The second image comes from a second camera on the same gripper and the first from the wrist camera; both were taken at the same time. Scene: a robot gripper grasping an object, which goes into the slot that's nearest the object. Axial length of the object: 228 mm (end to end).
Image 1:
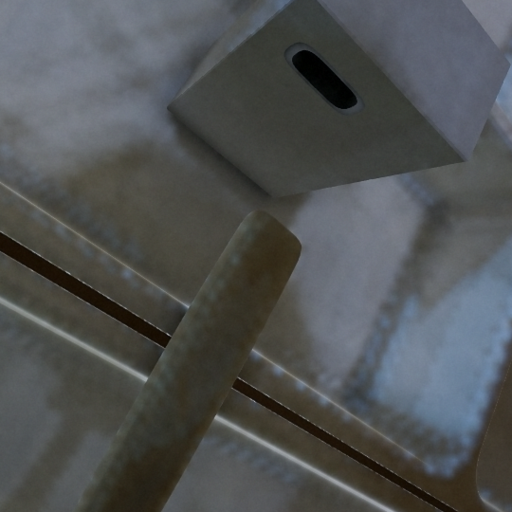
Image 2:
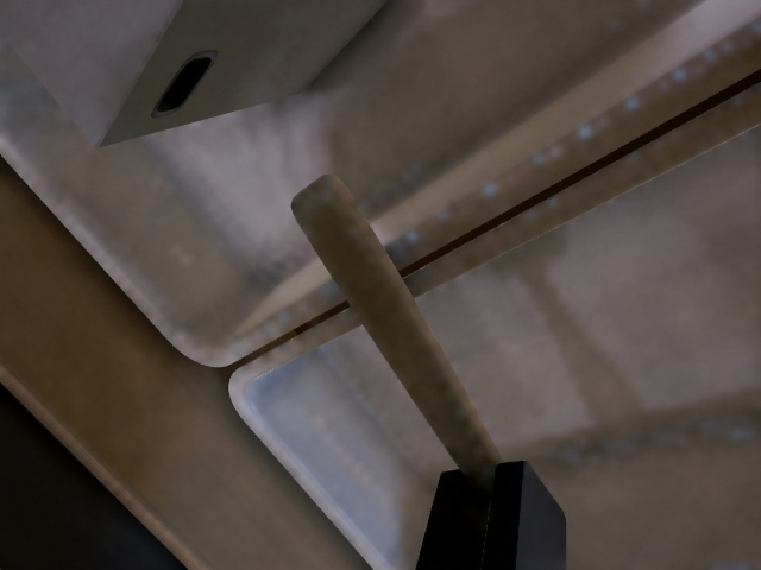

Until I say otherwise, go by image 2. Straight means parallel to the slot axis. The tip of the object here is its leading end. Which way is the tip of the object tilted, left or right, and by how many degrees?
Right, 5 degrees
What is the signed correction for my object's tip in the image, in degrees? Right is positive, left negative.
-5°
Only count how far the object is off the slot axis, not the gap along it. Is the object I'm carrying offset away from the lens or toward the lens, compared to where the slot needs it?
It's offset toward the lens.
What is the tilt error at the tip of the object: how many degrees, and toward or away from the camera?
2° away from the camera
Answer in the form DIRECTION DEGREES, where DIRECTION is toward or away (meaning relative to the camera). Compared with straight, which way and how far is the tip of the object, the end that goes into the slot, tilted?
away 2
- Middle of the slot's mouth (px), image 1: [324, 81]
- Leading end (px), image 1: [280, 224]
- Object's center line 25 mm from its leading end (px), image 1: [219, 330]
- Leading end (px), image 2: [309, 185]
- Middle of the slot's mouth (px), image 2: [183, 85]
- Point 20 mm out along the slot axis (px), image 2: [245, 166]
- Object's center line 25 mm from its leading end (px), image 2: [369, 283]
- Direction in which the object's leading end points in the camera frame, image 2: [-0.51, -0.84, -0.16]
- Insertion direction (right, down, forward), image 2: [-0.58, -0.79, -0.19]
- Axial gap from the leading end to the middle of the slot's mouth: 31 mm
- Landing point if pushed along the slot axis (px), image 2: [212, 55]
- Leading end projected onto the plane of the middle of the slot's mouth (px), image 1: [343, 111]
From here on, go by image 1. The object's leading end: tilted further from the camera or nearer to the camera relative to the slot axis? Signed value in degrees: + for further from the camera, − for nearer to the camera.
5
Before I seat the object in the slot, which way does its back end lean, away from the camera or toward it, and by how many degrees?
Toward the camera, by 5 degrees.
